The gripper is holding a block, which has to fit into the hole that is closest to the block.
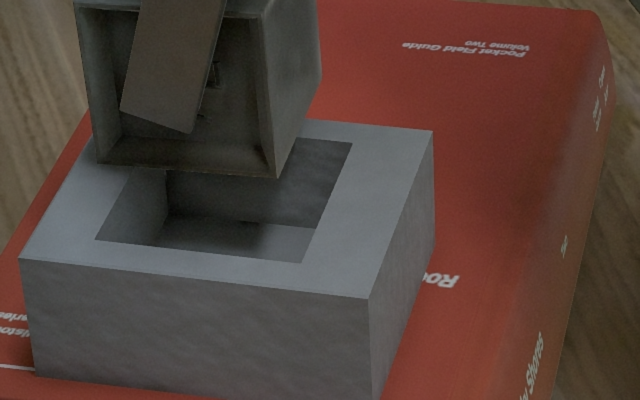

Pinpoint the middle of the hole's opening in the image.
(226,190)
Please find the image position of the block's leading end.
(212,119)
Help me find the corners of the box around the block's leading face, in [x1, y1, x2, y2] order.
[96, 64, 322, 179]
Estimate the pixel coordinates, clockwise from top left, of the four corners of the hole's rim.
(159,123), (353,142), (301,263), (93,239)
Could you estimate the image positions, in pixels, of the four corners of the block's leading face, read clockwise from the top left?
(151,64), (322,76), (278,179), (96,164)
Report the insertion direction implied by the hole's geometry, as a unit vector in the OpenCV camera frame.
[0.05, 0.82, 0.57]
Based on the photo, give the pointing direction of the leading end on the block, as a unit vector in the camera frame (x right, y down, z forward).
[0.07, 0.82, 0.58]
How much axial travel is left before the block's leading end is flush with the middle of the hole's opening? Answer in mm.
2 mm
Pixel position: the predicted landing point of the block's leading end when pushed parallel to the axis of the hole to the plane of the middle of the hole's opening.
(212,124)
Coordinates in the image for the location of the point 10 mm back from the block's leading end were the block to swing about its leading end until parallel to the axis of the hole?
(209,90)
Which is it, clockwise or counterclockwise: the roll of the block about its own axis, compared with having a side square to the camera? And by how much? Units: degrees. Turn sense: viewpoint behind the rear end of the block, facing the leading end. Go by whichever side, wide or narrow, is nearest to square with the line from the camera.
Clockwise, 19°
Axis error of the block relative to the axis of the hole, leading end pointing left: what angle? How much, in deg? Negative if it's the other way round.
-1
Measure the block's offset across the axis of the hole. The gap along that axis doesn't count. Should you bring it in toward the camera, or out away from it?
In toward the camera
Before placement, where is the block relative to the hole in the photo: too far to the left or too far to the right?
It's too far to the left.
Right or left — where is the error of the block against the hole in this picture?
Left
